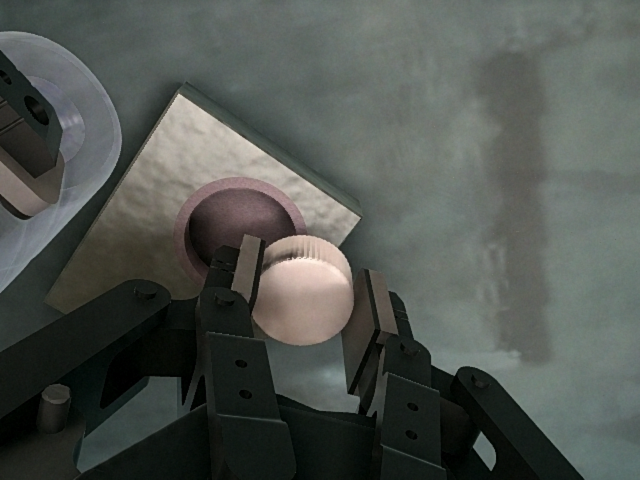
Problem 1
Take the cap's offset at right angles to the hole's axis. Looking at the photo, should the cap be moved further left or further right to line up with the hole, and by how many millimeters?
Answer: Further left, 20.9 mm

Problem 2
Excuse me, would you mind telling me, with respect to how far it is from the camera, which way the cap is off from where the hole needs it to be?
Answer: Too far from the camera

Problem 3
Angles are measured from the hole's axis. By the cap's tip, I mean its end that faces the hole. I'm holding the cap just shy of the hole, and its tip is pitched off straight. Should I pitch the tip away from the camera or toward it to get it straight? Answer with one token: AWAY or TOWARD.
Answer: AWAY
